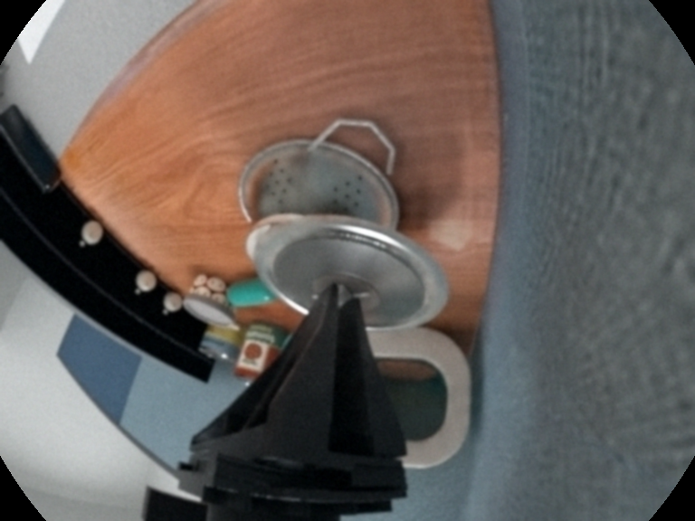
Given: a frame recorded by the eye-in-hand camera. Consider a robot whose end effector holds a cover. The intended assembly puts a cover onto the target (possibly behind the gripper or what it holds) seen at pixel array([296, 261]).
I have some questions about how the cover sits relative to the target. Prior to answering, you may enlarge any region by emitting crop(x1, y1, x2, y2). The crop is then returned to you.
crop(130, 60, 510, 440)
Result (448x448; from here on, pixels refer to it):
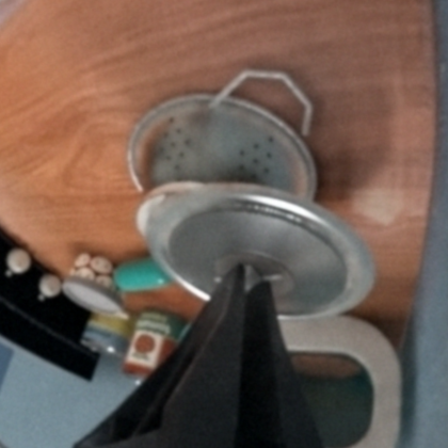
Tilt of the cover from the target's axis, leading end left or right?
Right
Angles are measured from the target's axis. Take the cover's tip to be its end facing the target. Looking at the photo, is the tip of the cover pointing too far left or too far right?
It's pointing too far right.
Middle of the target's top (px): (196, 238)
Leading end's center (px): (255, 268)
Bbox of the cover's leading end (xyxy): [146, 182, 375, 318]
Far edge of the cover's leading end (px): (236, 309)
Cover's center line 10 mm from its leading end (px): (250, 288)
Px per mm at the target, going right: 2.1
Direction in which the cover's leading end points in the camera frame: [0.21, -0.79, 0.58]
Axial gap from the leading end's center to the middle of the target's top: 10.9 mm
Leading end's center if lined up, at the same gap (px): (189, 257)
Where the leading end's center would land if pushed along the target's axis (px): (259, 248)
